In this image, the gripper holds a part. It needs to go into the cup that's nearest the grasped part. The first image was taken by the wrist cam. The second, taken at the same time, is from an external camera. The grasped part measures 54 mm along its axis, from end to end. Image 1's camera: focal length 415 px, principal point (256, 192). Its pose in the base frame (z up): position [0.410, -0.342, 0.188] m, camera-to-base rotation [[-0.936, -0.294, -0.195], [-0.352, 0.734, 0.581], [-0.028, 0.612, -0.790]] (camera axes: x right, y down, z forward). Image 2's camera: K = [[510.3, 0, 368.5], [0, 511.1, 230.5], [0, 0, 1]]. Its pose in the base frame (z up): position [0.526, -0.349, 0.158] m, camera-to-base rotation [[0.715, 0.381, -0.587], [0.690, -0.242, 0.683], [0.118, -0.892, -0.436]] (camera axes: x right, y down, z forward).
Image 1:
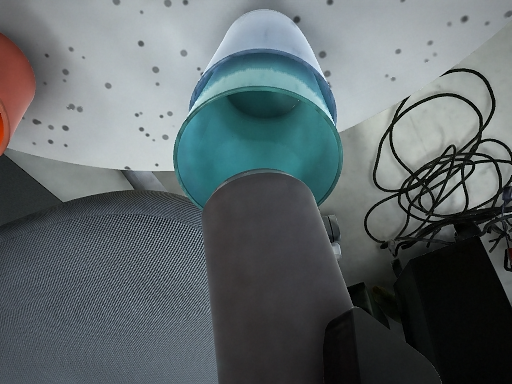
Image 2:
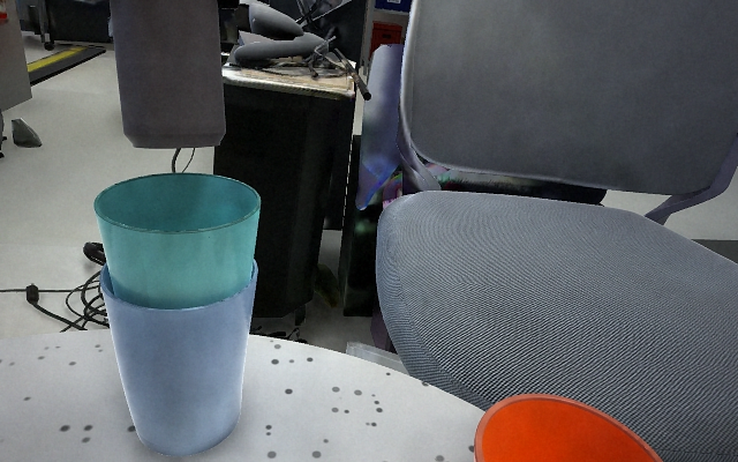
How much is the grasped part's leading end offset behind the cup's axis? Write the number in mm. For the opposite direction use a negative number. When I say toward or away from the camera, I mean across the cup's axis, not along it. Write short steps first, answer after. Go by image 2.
Image 2: leading end at (177, 145), cup at (181, 199)
Image 1: leading end at (256, 202), cup at (257, 165)
Let g be the gap along the axis, d the offset away from image 2's camera, and s the offset to the right in image 2
s ≈ -0.4 mm
In image 2 it looks 15.6 mm out along the axis: 0.92 g + 0.4 d = 15.6
In image 1 it looks 0.0 mm across the axis (right is positive): 0.7 d - 0.71 s = 0.0
Solving: g = 17.1 mm, d = -0.4 mm
So: -0.4
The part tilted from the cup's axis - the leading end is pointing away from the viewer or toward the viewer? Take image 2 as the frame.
toward
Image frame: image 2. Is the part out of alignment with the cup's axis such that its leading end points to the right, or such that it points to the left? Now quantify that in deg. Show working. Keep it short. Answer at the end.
Leading end at (177, 145)
30 mm back along its center line: (168, 36)
If it were straight, that would be at (172, 37)
The difference has a component of 4.5 px to the left
At about 3.94 px/mm, that's 4.5 / 3.94 = 1.1 mm
Its back end leans asin(1.1 / 30) = 2° that way, so its leading end points to the right
So: 2 degrees right
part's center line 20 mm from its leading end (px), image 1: (271, 271)
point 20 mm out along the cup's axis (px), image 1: (255, 212)
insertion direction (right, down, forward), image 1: [0.03, -0.61, 0.79]
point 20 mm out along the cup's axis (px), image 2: (178, 136)
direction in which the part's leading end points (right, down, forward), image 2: [0.00, 0.97, 0.23]
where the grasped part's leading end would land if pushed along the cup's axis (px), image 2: (180, 199)
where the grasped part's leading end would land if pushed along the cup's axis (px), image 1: (257, 164)
